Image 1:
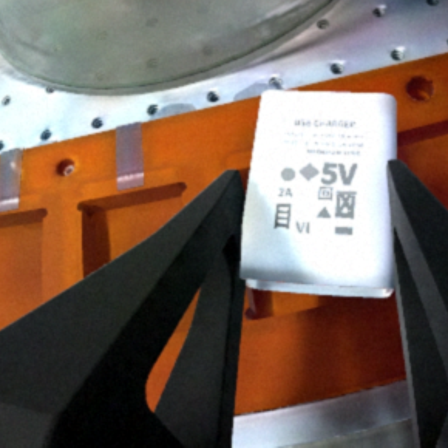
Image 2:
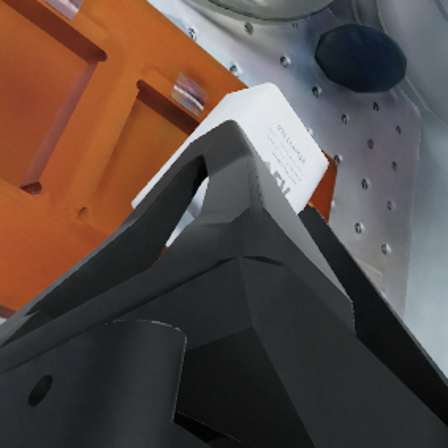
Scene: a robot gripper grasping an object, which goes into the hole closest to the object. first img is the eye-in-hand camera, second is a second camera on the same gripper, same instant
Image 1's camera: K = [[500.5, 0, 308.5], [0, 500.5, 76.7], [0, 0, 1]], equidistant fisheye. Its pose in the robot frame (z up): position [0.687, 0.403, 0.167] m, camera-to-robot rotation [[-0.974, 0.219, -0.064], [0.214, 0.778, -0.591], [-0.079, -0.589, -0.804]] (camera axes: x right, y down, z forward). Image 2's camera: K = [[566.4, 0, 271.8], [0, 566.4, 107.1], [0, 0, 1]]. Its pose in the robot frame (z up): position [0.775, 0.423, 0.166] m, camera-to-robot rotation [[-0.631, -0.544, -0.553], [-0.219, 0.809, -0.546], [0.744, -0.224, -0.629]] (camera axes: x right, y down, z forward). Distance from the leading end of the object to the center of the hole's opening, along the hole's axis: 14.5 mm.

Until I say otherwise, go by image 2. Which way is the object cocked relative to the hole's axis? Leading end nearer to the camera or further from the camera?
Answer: Further

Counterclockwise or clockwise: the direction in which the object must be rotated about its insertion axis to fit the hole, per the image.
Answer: counterclockwise

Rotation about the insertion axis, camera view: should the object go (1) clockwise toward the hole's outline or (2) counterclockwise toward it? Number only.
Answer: 2

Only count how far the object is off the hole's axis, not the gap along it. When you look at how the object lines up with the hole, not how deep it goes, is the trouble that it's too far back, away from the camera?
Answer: Yes

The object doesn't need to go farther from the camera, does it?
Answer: No, it doesn't.

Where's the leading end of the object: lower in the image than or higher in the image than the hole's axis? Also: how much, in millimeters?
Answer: Lower, 6.4 mm

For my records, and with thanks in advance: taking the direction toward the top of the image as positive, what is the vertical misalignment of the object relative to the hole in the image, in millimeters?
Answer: -6.4 mm

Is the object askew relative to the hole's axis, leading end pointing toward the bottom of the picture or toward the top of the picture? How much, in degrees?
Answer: Up, 4°

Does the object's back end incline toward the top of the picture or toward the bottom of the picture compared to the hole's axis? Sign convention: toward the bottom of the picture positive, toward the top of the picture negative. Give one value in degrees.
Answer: +4
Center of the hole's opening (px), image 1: (296,230)
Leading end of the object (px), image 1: (326,207)
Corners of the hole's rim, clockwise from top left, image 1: (221,172), (341,145), (383,291), (245,322)
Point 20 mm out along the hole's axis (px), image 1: (288,204)
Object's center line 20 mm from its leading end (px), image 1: (321,185)
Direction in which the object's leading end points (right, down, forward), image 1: [0.09, 0.49, 0.86]
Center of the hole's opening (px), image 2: (160,174)
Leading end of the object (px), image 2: (213,185)
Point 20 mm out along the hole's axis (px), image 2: (205,163)
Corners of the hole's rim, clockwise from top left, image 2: (139,76), (225,141), (182,275), (75,219)
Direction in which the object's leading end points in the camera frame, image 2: [-0.69, 0.16, 0.70]
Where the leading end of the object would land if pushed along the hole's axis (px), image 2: (181,191)
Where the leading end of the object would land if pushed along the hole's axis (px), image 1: (328,225)

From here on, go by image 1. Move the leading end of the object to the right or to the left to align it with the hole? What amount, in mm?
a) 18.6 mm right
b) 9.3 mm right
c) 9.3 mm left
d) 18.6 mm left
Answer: c

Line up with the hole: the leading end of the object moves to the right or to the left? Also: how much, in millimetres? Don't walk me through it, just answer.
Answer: Left, 9.3 mm
